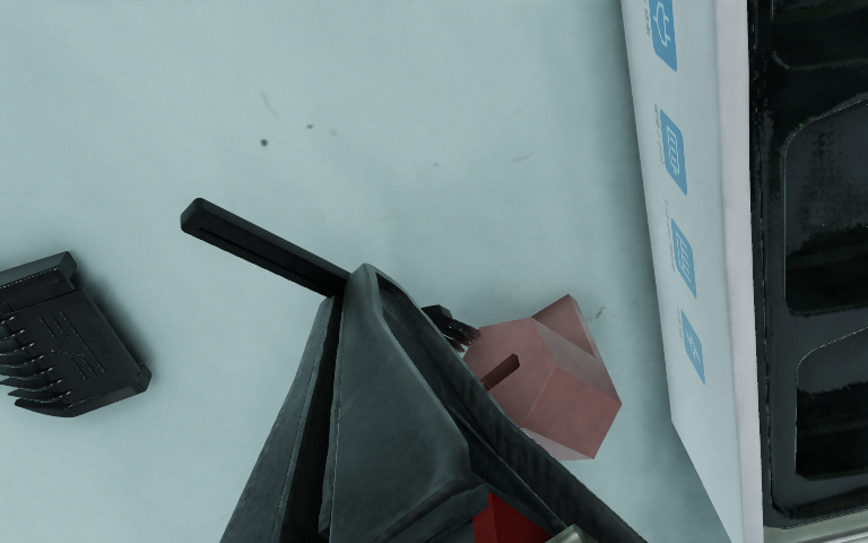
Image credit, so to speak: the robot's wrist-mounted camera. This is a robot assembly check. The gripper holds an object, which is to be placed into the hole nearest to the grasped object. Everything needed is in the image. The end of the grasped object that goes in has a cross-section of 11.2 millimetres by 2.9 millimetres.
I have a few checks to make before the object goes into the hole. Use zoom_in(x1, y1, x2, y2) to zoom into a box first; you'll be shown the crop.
zoom_in(400, 260, 550, 410)
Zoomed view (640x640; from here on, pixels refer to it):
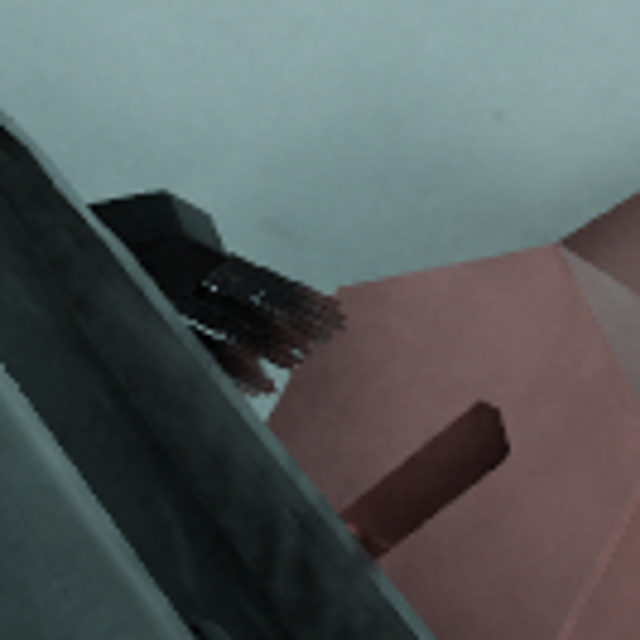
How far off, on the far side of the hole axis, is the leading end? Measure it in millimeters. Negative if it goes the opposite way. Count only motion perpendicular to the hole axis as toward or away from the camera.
8.7
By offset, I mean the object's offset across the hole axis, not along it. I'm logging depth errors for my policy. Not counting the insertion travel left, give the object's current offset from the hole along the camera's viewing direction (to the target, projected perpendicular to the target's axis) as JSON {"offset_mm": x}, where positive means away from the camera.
{"offset_mm": 8.7}
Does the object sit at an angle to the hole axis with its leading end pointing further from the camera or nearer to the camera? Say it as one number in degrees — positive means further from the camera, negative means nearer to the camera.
2
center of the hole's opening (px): (422, 485)
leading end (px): (282, 368)
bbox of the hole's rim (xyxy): [329, 392, 517, 579]
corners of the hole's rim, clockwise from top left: (329, 519), (489, 392), (517, 451), (353, 579)
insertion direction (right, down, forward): [0.65, 0.40, 0.64]
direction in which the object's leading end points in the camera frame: [0.65, 0.37, 0.67]
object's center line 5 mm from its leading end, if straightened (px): (228, 339)
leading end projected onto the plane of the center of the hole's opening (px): (342, 400)
